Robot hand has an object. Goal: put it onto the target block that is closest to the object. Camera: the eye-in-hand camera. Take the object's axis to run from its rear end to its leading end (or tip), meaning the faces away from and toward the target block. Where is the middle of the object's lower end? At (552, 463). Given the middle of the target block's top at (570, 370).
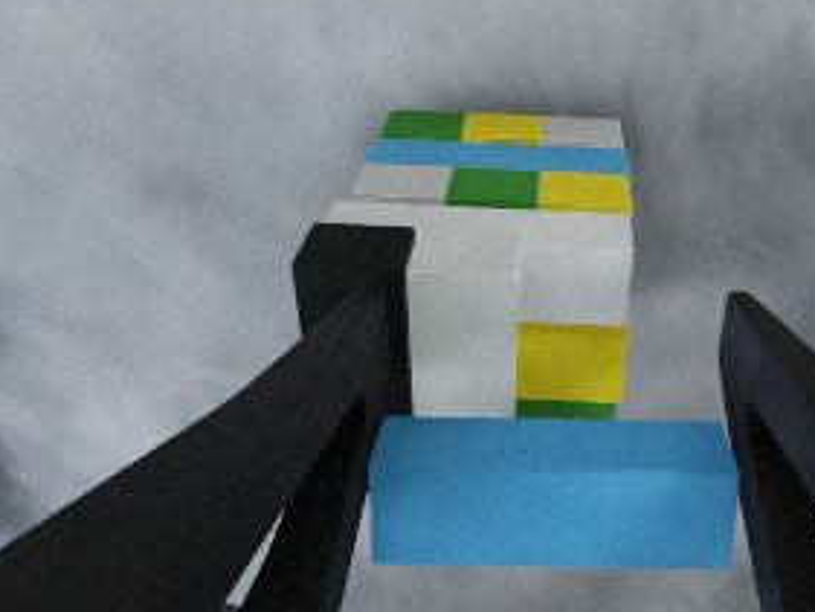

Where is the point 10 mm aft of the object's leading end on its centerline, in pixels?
(552, 519)
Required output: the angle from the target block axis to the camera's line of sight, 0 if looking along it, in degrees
49°
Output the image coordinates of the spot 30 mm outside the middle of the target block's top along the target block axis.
(571, 551)
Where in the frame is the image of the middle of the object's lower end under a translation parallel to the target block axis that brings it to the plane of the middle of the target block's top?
(554, 369)
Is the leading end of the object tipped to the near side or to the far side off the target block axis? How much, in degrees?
far side, 13°
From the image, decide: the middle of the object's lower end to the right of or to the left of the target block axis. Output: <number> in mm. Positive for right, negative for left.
-2.9
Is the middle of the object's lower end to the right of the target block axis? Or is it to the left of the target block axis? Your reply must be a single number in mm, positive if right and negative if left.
-2.9
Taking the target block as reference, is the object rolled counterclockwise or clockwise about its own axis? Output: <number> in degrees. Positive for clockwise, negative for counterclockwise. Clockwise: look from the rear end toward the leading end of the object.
-1
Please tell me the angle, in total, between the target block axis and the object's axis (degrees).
13°
